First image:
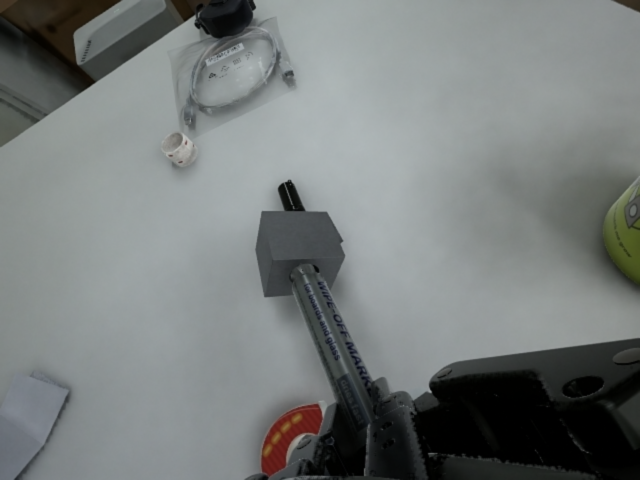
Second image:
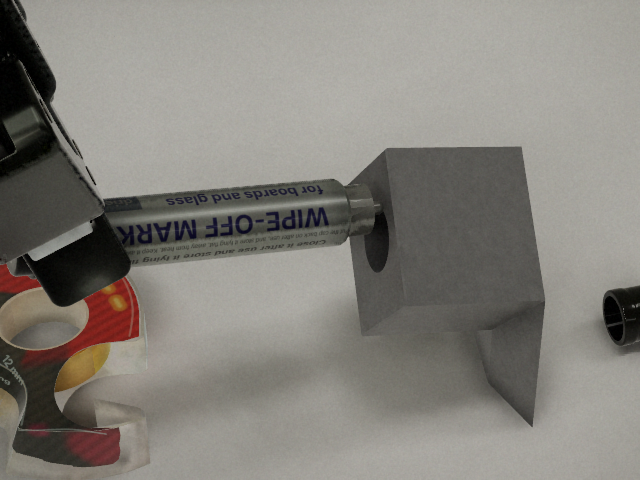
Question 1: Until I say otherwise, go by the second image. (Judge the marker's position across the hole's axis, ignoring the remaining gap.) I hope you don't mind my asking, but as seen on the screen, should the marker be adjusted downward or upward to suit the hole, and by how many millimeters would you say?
Downward, 8.8 mm
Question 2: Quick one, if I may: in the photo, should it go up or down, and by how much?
Down, 8.8 mm
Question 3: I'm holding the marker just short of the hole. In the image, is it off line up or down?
up
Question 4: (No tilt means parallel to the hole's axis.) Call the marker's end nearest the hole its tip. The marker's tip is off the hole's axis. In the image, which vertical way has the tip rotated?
Up
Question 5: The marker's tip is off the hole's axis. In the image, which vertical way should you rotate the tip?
Down
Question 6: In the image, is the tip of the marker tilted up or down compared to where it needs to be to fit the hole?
up
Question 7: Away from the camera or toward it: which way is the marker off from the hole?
toward
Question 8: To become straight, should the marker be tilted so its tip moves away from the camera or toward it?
It should be tilted so its tip moves toward the camera.
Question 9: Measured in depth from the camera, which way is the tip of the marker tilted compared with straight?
Away from the camera
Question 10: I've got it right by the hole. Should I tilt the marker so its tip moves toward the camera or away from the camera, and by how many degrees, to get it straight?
Tip toward the camera, 4°
